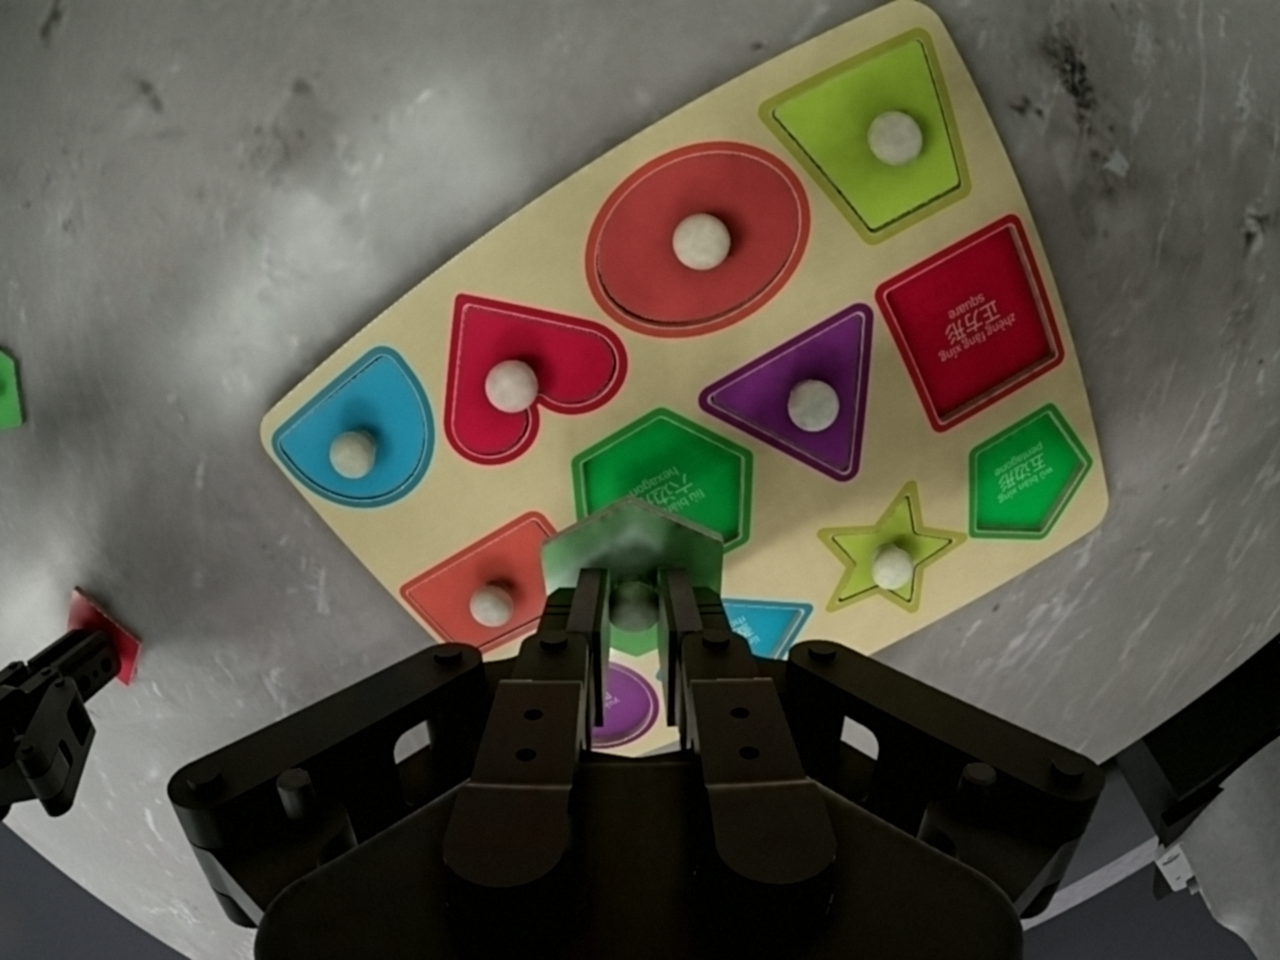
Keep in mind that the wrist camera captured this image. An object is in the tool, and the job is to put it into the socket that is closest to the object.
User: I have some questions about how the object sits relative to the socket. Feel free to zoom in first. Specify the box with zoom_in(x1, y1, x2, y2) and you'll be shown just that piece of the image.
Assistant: zoom_in(430, 380, 810, 760)
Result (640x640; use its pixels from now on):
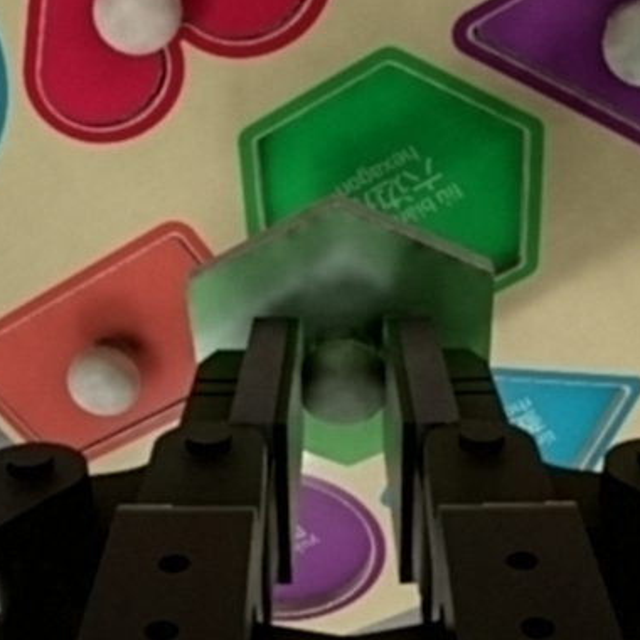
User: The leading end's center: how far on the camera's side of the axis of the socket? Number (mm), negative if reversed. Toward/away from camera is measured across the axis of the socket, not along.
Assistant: -5.8
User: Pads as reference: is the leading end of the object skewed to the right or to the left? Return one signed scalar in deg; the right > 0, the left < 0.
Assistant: 0
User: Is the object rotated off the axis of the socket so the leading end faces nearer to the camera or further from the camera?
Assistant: Nearer
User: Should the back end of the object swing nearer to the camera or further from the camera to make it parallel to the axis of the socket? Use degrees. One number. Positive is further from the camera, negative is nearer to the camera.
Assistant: -3
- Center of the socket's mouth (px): (393, 204)
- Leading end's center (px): (342, 335)
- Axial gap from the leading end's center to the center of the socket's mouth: 29.1 mm
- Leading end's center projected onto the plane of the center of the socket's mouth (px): (344, 234)
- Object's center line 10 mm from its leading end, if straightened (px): (341, 376)
